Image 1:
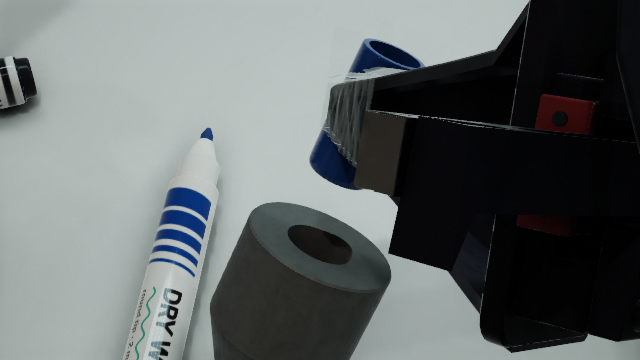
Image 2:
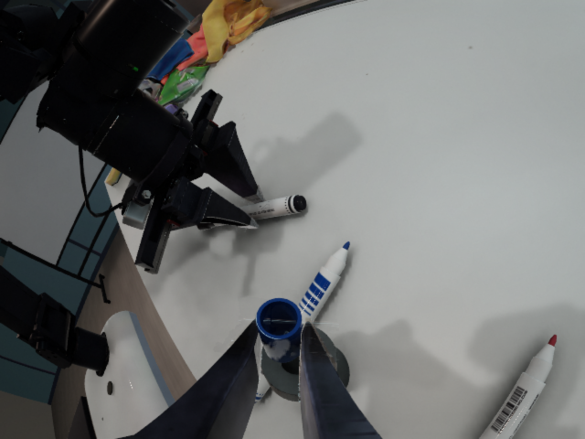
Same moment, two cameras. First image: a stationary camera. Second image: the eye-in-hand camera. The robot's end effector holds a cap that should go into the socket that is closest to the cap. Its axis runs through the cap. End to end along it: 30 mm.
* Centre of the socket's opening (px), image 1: [321, 244]
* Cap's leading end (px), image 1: [340, 173]
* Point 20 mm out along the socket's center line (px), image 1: [356, 172]
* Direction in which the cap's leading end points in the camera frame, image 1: [-0.40, 0.84, 0.36]
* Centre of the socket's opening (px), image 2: [298, 358]
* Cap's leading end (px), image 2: [285, 346]
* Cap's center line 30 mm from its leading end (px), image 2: [281, 318]
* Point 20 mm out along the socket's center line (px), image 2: [298, 345]
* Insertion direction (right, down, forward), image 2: [0.02, 0.67, 0.74]
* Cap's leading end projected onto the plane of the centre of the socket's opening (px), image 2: [286, 358]
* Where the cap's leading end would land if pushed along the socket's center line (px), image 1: [305, 245]

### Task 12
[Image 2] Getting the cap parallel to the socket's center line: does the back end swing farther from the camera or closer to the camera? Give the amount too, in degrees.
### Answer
0°

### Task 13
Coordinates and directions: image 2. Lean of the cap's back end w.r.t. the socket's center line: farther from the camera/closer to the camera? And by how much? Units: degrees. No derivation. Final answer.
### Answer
0°
